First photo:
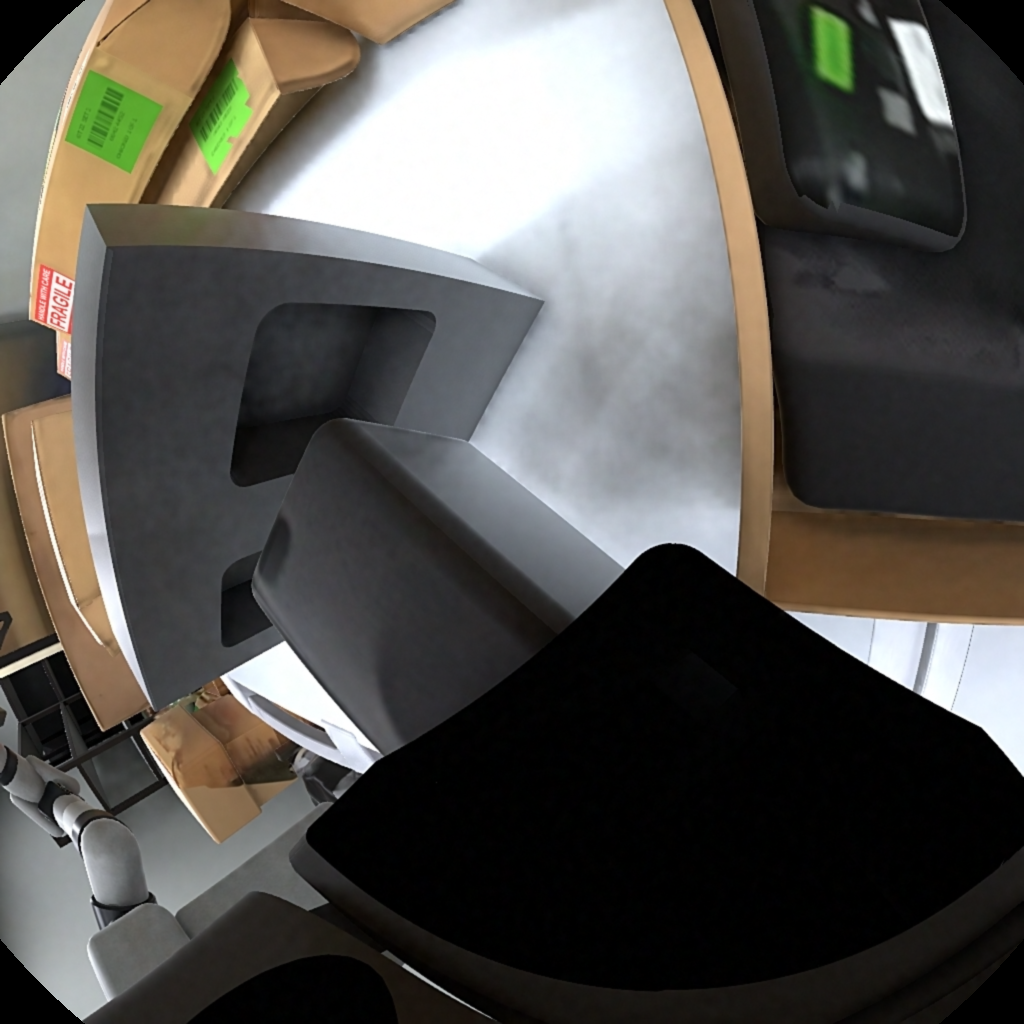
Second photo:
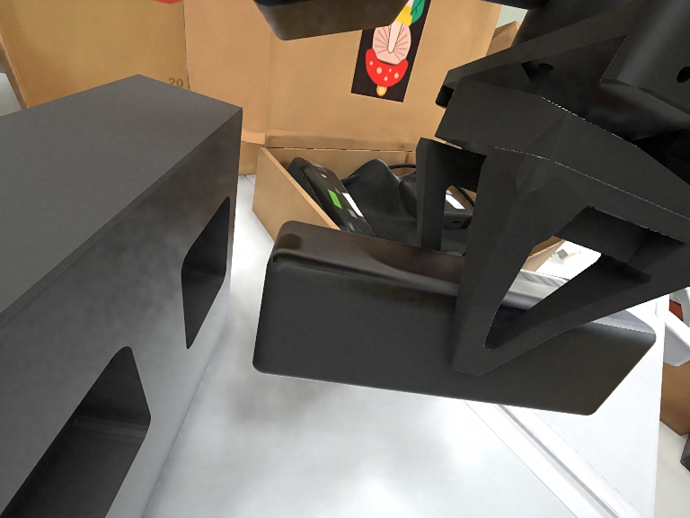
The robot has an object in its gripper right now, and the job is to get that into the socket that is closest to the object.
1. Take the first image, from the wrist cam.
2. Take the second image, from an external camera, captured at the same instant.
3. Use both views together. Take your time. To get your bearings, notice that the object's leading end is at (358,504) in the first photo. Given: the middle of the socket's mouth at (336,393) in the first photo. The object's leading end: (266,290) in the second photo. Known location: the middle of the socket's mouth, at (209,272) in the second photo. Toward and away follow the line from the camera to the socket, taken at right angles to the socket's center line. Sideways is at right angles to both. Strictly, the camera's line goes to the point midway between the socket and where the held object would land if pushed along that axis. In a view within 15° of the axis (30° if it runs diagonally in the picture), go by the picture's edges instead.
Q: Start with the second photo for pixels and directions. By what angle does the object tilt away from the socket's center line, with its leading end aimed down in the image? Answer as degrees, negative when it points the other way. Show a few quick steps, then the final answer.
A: Leading end at (266,290)
50 mm back along its center line: (384,309)
If it were straight, that would be at (383,318)
The difference has a component of 8.3 px up in the image
At about 2.36 px/mm, that's 8.3 / 2.36 = 3.5 mm
Its back end leans asin(3.5 / 50) = 4° that way, so its leading end points down in the image
So: +4
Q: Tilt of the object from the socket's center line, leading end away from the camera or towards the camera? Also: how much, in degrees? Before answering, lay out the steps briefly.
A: If it were straight, the object would be seen about 86° from end-on
It's seen about 86° from end-on
Its back end leans 86 - 86 = 0°
So: 0°
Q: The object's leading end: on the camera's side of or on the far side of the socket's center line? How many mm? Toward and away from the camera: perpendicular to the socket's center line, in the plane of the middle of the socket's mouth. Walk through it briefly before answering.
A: The second photo: leading end at (266,290), socket at (209,272)
The first photo: leading end at (358,504), socket at (336,393)
Let g be the gap along the axis, d the offset away from the second photo's camera, and s the offset downward in the second photo
s ≈ 2.1 mm
In the second photo it looks 22.5 mm out along the axis: 0.97 g + 0.24 d = 22.5
In the first photo it looks 15.1 mm across the axis (down is positive): -0.98 d + 0.21 s = 15.1
Solving: g = 26.9 mm, d = -15.0 mm
So: camera's side, 15.0 mm
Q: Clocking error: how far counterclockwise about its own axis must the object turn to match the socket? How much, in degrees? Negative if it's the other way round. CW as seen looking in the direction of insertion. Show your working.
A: Across its leading end, its midline runs from (259,337) to (275,236)
Matched to the socket, that would run from (262,326) to (272,245)
So it's rolled about 15° clockwise
So: +15
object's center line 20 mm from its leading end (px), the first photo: (416,562)
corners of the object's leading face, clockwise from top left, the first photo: (316,411), (458,438), (386,559), (244,585)
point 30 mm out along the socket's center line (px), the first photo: (412,463)
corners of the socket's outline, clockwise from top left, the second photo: (230,190), (225,277), (186,354), (179,262)
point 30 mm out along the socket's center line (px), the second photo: (276,288)
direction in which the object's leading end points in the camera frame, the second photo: [-0.97, -0.18, -0.17]
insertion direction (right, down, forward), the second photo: [-0.96, -0.25, -0.15]
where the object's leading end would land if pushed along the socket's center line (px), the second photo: (197,274)
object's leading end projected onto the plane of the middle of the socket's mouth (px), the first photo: (295,436)
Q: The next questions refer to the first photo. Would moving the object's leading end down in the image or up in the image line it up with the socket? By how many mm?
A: up, 15.2 mm
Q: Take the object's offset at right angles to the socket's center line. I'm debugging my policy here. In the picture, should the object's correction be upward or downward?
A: Upward
